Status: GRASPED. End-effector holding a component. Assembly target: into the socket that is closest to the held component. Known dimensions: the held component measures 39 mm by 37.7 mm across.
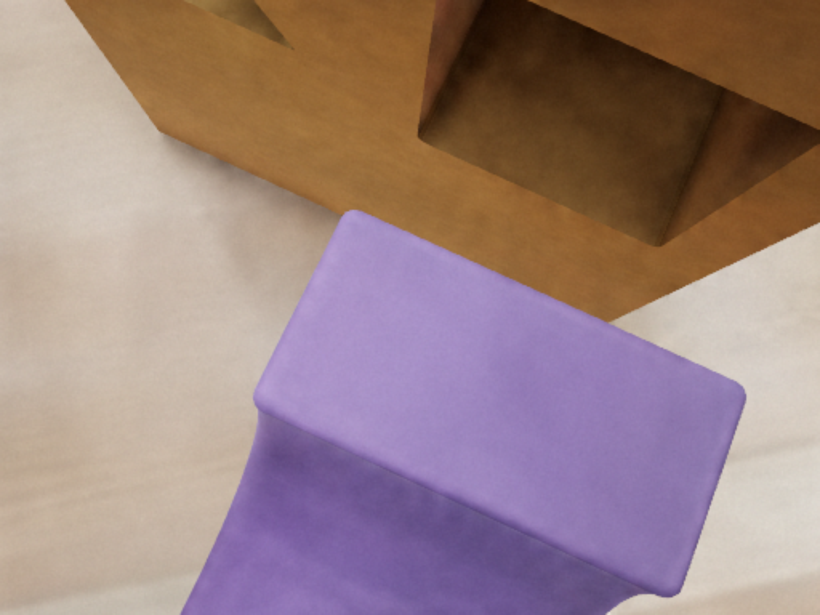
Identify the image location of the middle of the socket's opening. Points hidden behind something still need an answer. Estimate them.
(574, 137)

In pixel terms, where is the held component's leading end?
(505, 331)

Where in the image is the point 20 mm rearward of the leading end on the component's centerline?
(432, 502)

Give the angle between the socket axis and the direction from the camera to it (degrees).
62.4

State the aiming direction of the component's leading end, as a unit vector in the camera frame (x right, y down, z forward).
[0.41, -0.89, 0.21]

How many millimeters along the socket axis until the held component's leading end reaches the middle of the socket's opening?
25.7 mm

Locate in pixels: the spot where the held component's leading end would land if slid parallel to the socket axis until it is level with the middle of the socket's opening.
(591, 134)

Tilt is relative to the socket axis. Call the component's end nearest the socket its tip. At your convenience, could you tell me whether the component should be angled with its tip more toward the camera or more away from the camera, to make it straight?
Toward

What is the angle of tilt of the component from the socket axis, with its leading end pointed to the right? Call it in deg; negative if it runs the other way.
-0.5

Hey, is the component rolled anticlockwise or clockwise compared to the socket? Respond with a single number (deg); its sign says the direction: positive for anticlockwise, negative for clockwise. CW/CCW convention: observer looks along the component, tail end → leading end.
-0.1

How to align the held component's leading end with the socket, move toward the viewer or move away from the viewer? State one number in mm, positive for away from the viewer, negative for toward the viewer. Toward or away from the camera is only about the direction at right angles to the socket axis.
2.3

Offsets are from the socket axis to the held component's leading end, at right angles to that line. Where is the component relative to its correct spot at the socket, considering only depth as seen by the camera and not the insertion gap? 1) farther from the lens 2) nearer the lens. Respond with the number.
2
